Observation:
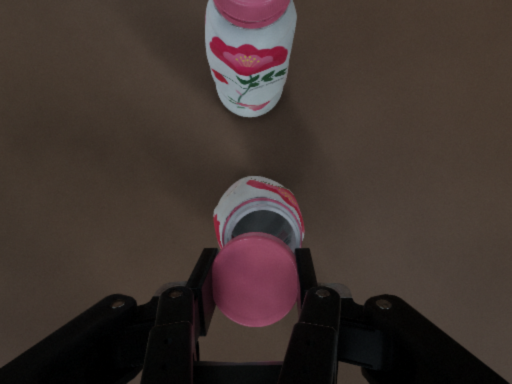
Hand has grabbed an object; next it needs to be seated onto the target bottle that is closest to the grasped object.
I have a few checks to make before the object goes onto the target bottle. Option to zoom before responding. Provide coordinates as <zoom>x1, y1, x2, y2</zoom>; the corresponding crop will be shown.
<zoom>150, 134, 400, 384</zoom>
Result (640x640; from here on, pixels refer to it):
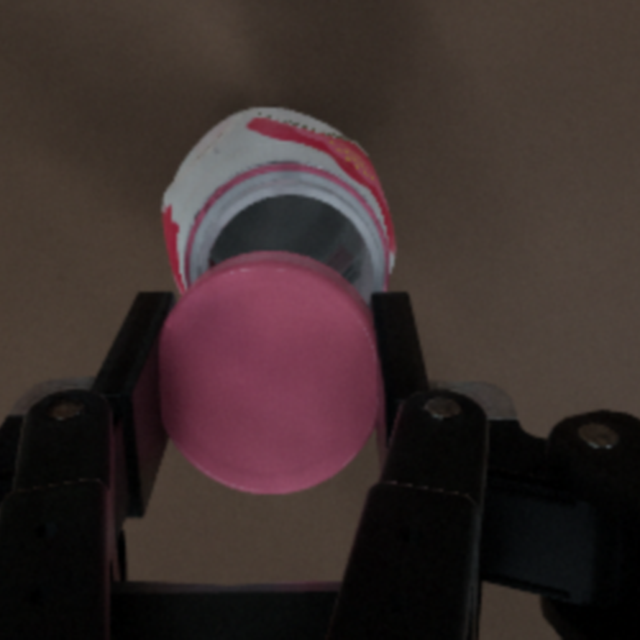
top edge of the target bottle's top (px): [290, 183]
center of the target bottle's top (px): [290, 278]
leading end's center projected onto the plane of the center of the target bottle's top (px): [271, 357]
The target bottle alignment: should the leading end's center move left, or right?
right
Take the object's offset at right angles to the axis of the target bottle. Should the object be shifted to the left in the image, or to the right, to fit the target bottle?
It should be shifted to the right.
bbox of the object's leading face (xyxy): [161, 250, 382, 472]
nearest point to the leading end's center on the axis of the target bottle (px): [290, 280]
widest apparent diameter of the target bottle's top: 190 px
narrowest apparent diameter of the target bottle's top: 186 px
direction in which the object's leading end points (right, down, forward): [0.06, -0.01, 1.00]
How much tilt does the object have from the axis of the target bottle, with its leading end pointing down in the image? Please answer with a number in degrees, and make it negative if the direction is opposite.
1
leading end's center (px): [271, 361]
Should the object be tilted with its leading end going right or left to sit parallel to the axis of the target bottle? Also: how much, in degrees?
left, 5°
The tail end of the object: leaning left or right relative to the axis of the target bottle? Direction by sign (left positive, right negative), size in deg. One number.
5
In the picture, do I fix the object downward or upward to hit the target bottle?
Fix it upward in the picture.
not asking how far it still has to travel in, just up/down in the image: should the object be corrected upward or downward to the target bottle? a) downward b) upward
b
